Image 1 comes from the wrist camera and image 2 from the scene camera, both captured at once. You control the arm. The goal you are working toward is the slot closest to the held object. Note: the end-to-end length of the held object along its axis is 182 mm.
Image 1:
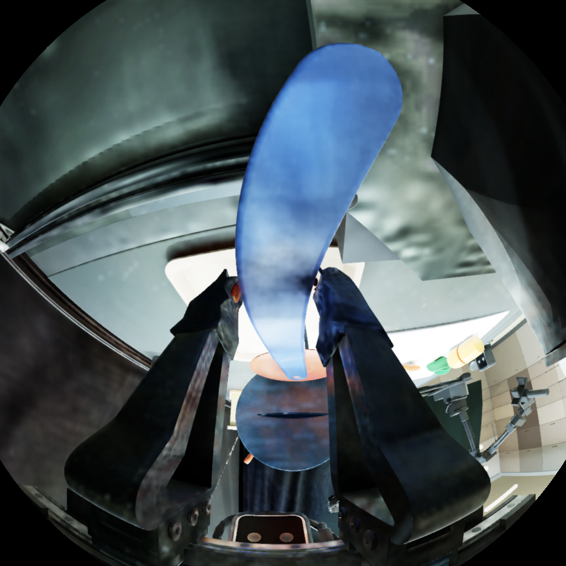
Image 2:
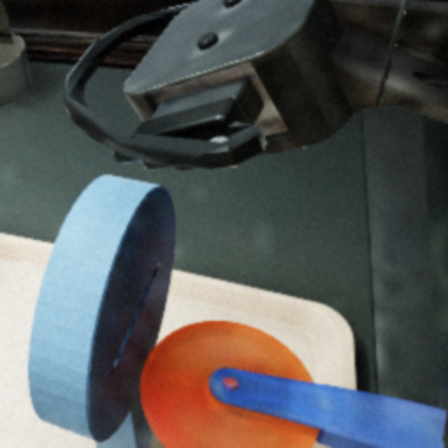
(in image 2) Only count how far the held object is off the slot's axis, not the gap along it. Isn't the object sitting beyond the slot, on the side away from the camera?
Yes

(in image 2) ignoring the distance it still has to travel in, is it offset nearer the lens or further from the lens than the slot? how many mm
further from the lens, 21.2 mm

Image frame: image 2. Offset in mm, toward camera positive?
-21.2 mm

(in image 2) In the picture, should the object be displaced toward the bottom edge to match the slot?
No

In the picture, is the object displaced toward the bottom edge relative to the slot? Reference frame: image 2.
Yes

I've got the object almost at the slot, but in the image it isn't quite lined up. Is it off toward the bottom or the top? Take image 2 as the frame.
bottom

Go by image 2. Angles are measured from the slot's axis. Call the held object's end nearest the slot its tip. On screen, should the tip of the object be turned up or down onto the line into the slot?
down

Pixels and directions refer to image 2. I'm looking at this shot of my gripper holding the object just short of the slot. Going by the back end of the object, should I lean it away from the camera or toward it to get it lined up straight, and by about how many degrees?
Toward the camera, 3°

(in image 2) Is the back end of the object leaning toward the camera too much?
No

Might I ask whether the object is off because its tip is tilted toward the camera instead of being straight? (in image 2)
Yes
